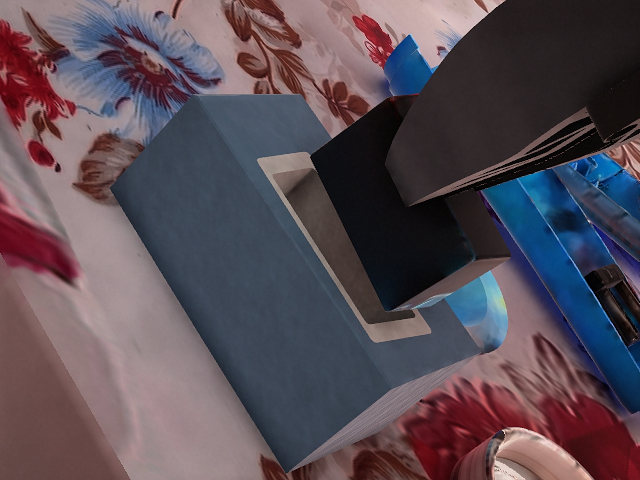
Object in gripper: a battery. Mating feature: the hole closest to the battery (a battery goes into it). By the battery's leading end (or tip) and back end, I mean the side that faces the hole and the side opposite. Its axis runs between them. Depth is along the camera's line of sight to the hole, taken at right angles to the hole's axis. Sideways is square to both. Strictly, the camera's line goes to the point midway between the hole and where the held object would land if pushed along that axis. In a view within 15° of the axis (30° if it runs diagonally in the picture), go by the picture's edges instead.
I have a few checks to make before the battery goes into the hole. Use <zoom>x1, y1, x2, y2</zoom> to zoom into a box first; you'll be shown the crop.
<zoom>230, 80, 550, 400</zoom>
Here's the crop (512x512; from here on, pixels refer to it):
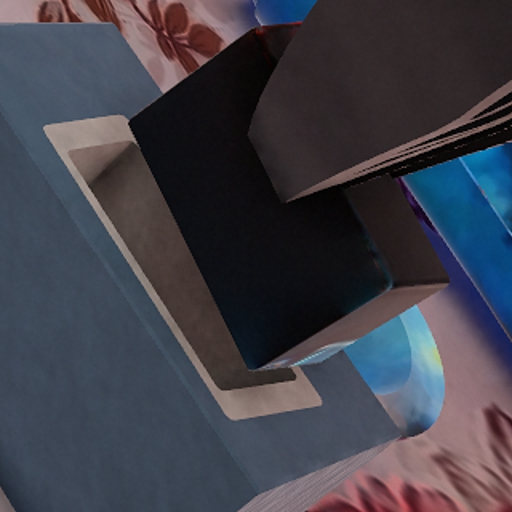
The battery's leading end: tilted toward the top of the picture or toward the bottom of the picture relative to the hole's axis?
up
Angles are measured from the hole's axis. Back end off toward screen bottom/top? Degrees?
Toward screen bottom, 8°
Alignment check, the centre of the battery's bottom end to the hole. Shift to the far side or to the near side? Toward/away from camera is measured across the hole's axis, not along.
far side
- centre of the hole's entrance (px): (178, 264)
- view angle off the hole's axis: 61°
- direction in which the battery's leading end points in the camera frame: [-0.70, 0.47, 0.54]
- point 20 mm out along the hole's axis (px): (268, 181)
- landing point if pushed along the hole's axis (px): (183, 273)
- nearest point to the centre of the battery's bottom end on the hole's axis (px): (211, 233)
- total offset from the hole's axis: 1.8 mm
